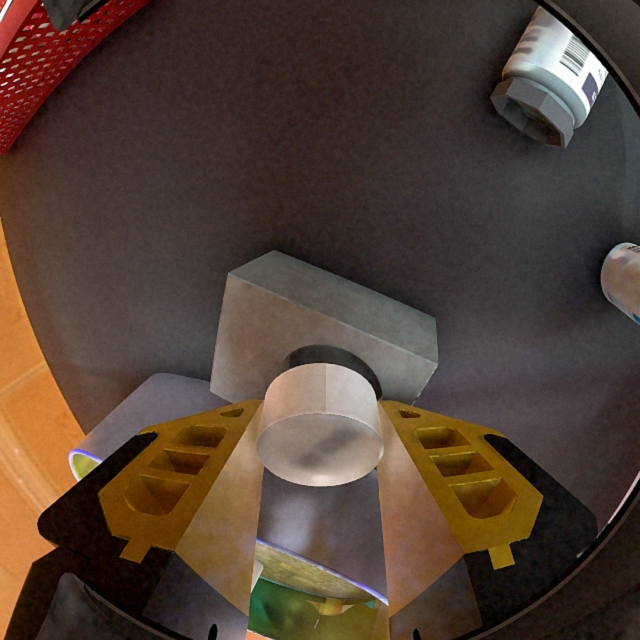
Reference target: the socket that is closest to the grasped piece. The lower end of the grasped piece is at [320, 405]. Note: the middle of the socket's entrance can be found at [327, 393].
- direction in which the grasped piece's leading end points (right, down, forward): [0.01, -0.51, 0.86]
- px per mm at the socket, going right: 3.0
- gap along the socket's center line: 7.2 mm
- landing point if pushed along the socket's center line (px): [326, 392]

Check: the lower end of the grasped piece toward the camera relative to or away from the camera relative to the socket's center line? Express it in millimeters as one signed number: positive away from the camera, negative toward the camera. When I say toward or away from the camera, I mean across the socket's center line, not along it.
-0.4

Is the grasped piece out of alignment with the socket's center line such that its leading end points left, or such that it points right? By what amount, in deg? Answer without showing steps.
left, 18 degrees

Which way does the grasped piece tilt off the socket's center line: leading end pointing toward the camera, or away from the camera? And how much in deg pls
toward, 1 degree
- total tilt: 18 degrees
